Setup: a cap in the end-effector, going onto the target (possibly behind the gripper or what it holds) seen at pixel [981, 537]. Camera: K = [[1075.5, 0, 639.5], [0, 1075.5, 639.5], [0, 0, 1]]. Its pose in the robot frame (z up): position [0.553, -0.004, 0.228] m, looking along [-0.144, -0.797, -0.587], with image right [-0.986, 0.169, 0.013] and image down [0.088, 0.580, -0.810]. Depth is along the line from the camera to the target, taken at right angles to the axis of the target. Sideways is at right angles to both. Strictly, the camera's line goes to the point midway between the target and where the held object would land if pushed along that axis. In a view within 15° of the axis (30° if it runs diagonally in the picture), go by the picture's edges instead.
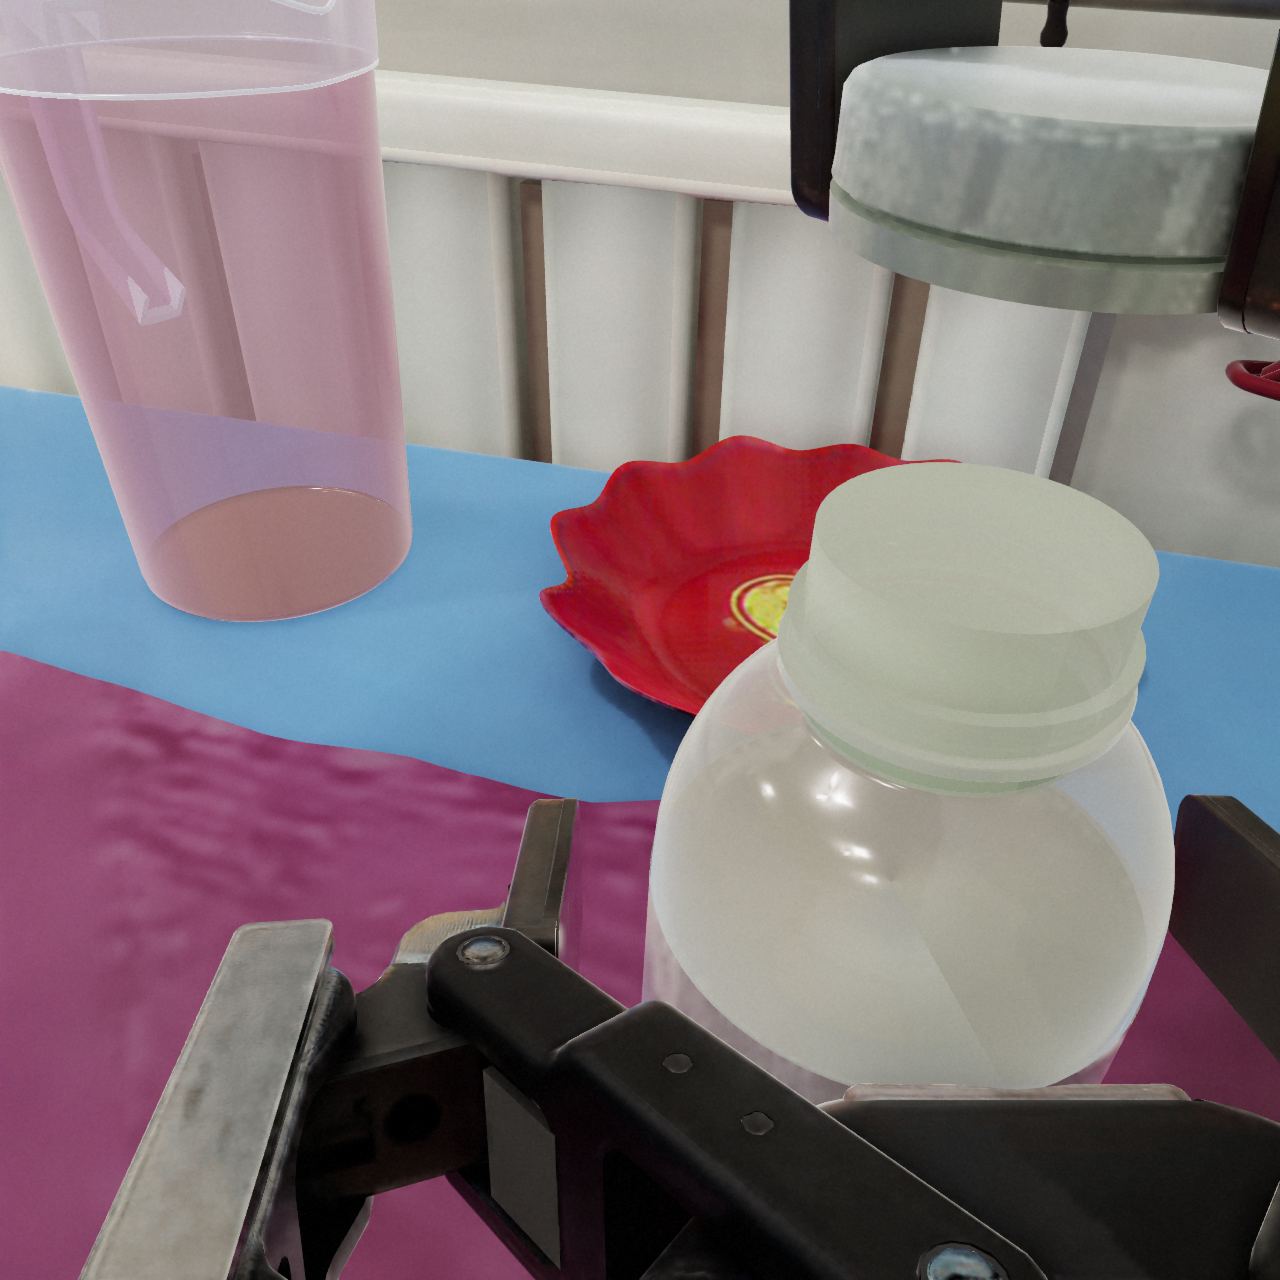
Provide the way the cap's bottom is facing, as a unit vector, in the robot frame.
[0.00, -0.01, -1.00]

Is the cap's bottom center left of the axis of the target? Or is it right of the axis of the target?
right

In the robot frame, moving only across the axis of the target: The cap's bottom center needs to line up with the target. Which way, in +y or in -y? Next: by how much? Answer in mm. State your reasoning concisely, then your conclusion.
Move right ≈ -0.7 mm, along [-0.86, 0.51, 0.00]
Move away from the camera ≈ 3.5 mm, along [-0.51, -0.86, 0.00]
y: -0.7 × 0.51 + 3.5 × -0.86 = -3.4 mm
Answer: -y, 3.4 mm

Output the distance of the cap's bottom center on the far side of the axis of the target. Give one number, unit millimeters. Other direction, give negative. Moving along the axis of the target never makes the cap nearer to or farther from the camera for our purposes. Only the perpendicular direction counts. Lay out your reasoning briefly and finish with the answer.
Bottom at (1059, 235), target at (981, 537)
Gap along the axis ≈ 31.8 mm
Pushed straight on, it lands at (984, 554)
Its miss has a component of 16.4 px towards the camera
Scale that way ≈ 4.72 px/mm
Offset = 16.4 / 4.72 = 3.5 mm
Answer: -3.5

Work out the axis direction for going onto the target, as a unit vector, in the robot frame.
[0.00, 0.00, -1.00]

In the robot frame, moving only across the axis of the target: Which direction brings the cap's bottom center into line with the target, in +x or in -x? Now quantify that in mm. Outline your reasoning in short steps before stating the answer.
Move right ≈ -0.7 mm, along [-0.86, 0.51, 0.00]
Move away from the camera ≈ 3.5 mm, along [-0.51, -0.86, 0.00]
x: -0.7 × -0.86 + 3.5 × -0.51 = -1.2 mm
Answer: -x, 1.2 mm

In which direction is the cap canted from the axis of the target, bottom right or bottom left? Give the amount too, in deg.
0°
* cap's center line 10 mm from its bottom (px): (1090, 106)
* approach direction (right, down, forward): [-0.01, 0.81, 0.59]
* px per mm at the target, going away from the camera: 4.6
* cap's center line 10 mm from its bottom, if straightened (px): (1089, 106)
